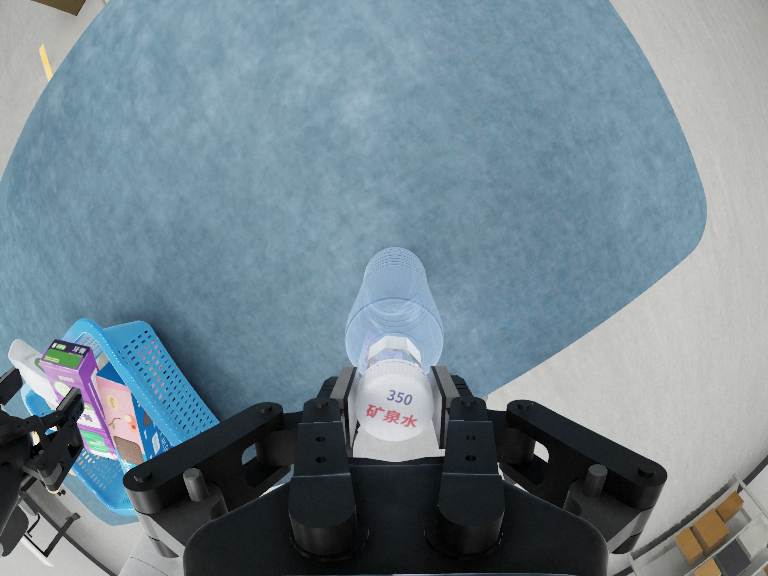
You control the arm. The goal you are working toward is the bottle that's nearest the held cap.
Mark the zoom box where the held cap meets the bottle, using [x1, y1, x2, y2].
[330, 320, 460, 450]
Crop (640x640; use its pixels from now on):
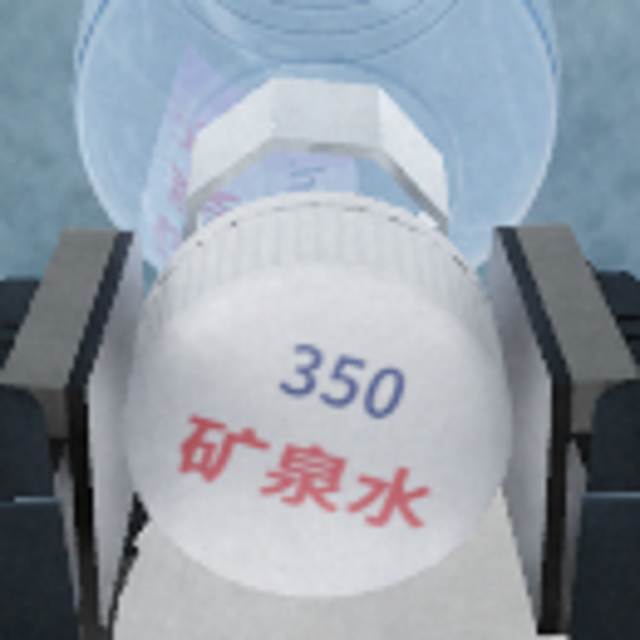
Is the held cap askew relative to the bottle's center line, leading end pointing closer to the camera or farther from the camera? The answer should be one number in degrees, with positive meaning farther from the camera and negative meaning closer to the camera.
8
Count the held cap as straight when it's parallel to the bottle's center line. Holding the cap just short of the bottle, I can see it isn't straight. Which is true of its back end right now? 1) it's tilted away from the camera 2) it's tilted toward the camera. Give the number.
2
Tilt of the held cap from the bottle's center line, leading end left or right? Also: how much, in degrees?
Left, 1°
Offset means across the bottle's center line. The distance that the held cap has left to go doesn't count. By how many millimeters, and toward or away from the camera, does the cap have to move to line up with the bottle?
2 mm toward the camera.
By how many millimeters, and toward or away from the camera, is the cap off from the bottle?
2 mm away from the camera.
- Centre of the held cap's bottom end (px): [316, 355]
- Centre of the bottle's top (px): [313, 256]
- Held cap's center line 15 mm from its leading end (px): [318, 435]
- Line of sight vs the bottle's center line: 32°
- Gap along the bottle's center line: 14 mm
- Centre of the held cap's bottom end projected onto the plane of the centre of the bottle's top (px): [318, 275]
